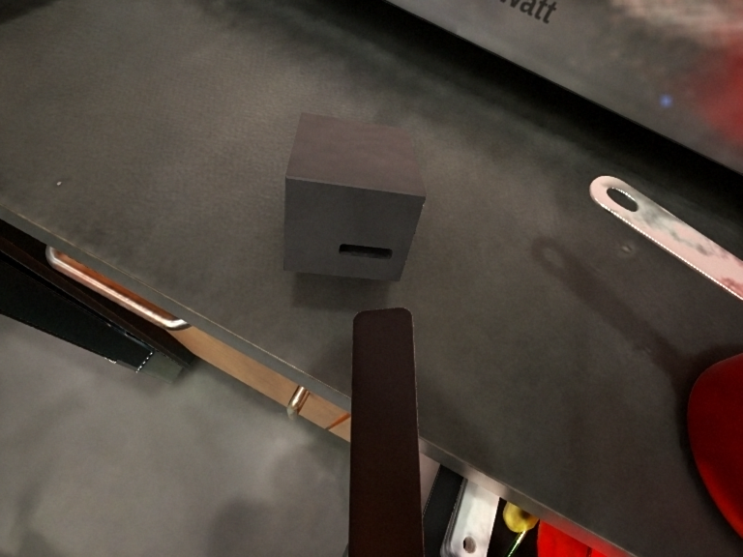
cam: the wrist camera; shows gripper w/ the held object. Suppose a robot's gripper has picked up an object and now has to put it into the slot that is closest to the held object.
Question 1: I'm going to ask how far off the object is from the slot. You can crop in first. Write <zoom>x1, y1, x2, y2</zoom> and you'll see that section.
<zoom>200, 150, 560, 510</zoom>
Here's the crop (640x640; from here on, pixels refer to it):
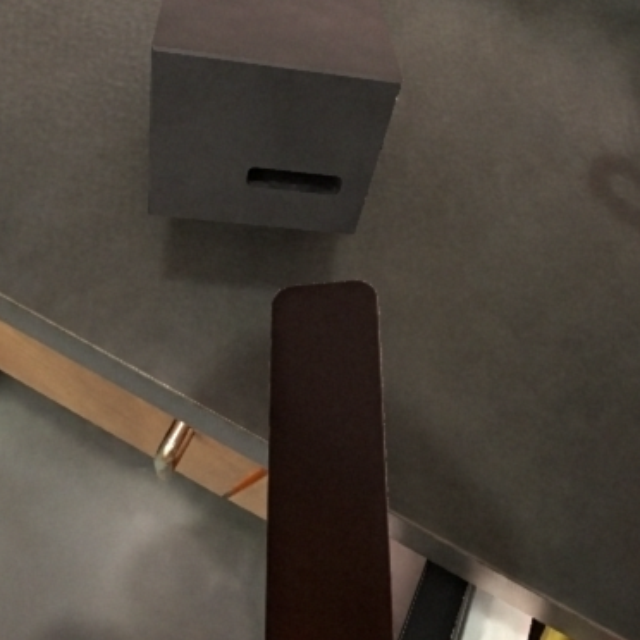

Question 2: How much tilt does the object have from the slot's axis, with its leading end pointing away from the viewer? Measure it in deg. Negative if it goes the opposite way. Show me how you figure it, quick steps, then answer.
If it were straight, the object would be seen about 48° from end-on
It's seen about 47° from end-on
Its tail end leans 48 - 47 = 1° toward the viewer, so its leading end points away from the viewer
Answer: 1

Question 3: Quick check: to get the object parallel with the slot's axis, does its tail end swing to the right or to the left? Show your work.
Leading end at [324, 286]
30 mm back along its center line: [327, 511]
If it were straight, that would be at [345, 513]
The difference has a component of 17.4 px to the left
At about 10.2 px/mm, that's 17.4 / 10.2 = 1.7 mm
Its tail end leans asin(1.7 / 30) = 3° that way, so its leading end points to the right
Answer: Right

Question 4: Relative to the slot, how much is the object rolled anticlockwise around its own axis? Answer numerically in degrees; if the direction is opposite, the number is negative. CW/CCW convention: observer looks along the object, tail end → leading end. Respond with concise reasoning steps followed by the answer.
Across its leading end, its midline runs from [276, 290] to [372, 282]
Matched to the slot, that would run from [276, 279] to [371, 292]
So it's rolled about 18° anticlockwise
Answer: 18

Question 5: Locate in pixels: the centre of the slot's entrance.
[294, 181]

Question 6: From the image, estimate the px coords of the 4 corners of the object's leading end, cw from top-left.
[274, 283], [372, 275], [373, 288], [277, 296]

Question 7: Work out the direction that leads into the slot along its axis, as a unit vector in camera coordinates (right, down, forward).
[-0.05, -0.68, 0.73]

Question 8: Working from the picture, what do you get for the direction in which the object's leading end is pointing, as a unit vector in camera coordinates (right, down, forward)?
[0.01, -0.67, 0.74]

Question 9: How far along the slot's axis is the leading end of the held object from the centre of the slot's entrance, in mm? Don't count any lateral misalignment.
23.3 mm

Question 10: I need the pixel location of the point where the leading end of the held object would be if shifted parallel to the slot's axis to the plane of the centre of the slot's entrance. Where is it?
[313, 175]
